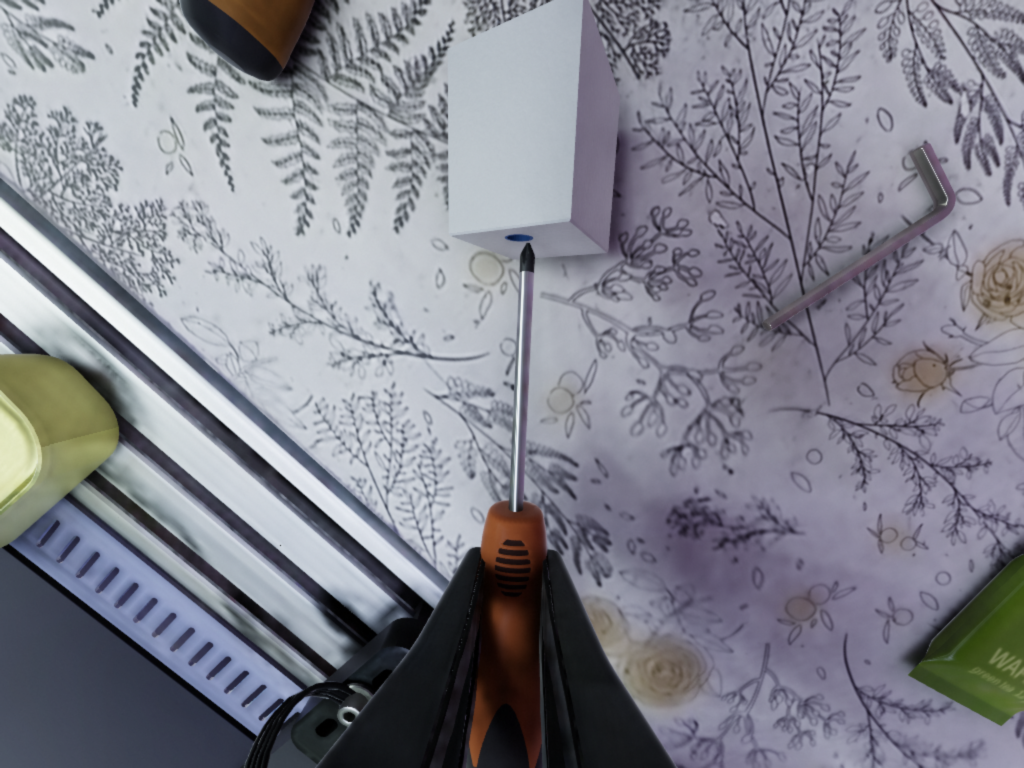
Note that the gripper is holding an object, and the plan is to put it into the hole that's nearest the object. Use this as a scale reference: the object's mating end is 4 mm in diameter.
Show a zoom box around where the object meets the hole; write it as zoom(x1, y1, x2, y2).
zoom(470, 200, 600, 330)
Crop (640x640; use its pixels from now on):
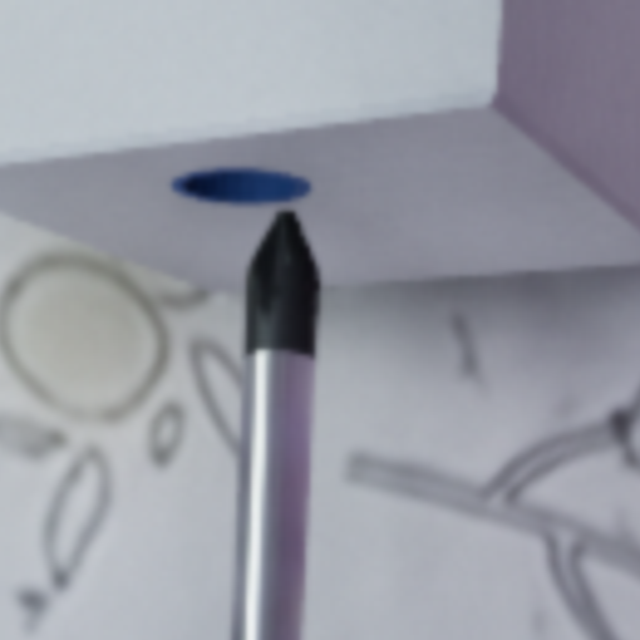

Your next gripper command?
Swing the object's rear end 7.2 deg further from the camera, pivoting on its leading end. Move the object 2.5 mm to the left and 4.2 mm further from the camera. Then push it straight in.
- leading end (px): [286, 213]
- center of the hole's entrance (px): [241, 187]
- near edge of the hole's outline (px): [240, 172]
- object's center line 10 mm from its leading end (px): [277, 403]
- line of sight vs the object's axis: 70.3 deg
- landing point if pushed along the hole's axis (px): [287, 168]
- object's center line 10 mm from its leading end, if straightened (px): [279, 407]
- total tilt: 7.2 deg
